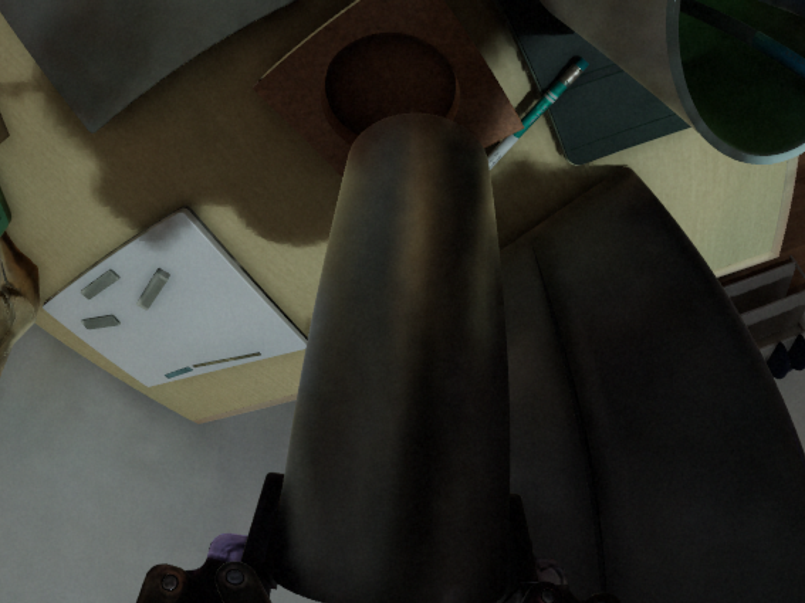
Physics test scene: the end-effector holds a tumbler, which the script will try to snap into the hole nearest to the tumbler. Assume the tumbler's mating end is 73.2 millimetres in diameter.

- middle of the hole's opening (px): [389, 97]
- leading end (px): [418, 167]
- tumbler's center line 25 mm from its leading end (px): [416, 201]
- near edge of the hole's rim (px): [386, 32]
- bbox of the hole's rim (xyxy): [320, 32, 459, 155]
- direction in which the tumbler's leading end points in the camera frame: [0.09, -0.92, 0.39]
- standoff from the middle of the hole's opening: 31 mm
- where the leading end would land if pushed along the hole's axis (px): [416, 141]

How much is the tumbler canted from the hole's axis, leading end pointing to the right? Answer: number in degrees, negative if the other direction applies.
4

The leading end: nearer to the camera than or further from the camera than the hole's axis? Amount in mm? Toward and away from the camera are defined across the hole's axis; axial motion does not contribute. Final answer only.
further, 29 mm

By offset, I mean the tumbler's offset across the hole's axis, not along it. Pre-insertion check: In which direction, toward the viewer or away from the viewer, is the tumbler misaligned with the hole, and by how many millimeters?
Away from the viewer, 29 mm

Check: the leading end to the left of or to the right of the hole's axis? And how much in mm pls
right, 14 mm

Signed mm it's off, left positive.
-14 mm

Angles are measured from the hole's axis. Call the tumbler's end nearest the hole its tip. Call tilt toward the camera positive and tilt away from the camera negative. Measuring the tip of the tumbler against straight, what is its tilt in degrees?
+13°
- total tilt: 13°
